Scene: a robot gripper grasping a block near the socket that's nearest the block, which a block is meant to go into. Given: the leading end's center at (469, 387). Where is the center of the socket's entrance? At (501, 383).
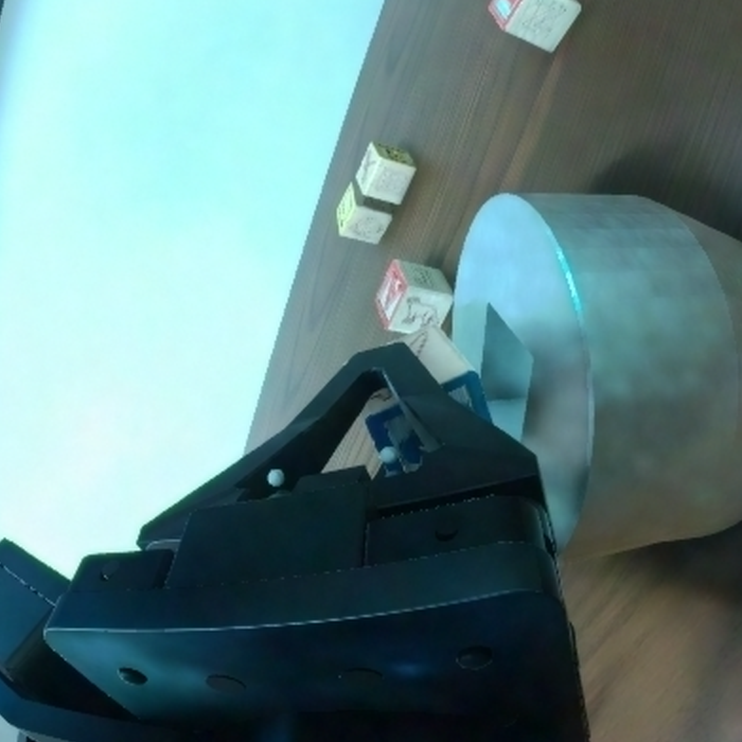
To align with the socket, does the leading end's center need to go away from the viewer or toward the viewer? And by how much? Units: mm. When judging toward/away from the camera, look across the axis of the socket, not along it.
0.4 mm away
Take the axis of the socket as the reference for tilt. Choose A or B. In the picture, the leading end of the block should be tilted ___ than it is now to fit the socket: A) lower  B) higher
A
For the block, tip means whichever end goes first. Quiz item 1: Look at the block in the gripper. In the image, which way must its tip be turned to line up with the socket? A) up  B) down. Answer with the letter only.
B
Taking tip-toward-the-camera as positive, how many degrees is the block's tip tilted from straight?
7 degrees
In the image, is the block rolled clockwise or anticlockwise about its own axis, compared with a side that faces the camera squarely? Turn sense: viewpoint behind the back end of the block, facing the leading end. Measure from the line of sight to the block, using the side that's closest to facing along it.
clockwise
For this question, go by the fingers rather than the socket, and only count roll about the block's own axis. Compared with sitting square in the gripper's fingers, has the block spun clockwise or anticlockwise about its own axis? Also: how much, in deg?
2 degrees anticlockwise
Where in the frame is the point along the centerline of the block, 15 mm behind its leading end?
(420, 409)
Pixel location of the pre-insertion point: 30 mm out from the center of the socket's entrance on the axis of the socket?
(395, 392)
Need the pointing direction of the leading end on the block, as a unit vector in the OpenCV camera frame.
[0.92, -0.39, 0.07]
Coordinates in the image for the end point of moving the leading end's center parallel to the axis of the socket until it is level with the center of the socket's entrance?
(502, 384)
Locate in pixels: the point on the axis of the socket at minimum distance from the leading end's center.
(469, 386)
